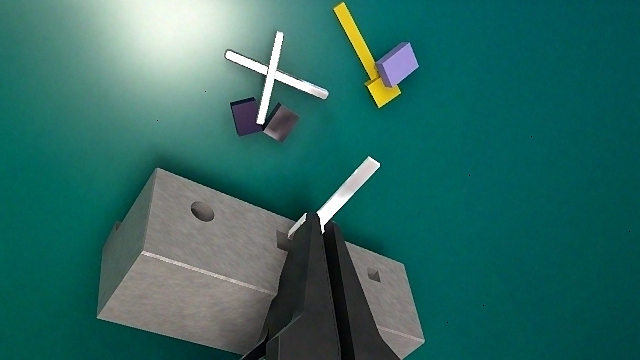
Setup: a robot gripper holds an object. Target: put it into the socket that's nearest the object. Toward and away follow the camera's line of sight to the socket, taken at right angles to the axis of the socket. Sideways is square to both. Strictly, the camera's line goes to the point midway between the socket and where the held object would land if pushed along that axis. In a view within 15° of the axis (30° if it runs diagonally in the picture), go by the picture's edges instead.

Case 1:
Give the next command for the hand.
Roll the object 12.3° counterclockwise, as seen from its back end. Then guide it straight in.
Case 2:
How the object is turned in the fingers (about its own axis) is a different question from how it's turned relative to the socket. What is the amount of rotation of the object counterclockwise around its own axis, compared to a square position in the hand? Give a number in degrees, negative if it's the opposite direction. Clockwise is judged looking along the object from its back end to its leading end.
-13.3
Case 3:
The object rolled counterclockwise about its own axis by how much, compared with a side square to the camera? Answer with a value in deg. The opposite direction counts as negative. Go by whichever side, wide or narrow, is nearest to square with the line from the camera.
22.5
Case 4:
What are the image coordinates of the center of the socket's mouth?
(294, 245)
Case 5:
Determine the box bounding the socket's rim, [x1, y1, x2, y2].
[276, 229, 313, 261]
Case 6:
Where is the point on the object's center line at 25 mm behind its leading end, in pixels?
(365, 172)
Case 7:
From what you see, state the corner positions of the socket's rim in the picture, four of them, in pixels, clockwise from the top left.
(276, 229), (311, 243), (313, 261), (277, 247)
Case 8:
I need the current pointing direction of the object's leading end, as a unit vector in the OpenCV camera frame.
[-0.57, 0.64, 0.51]
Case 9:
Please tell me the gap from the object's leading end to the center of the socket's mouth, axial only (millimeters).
1.8 mm
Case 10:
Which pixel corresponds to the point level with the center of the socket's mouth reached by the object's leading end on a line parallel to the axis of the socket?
(296, 246)
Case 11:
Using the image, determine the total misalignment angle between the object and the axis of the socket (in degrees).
0.6°
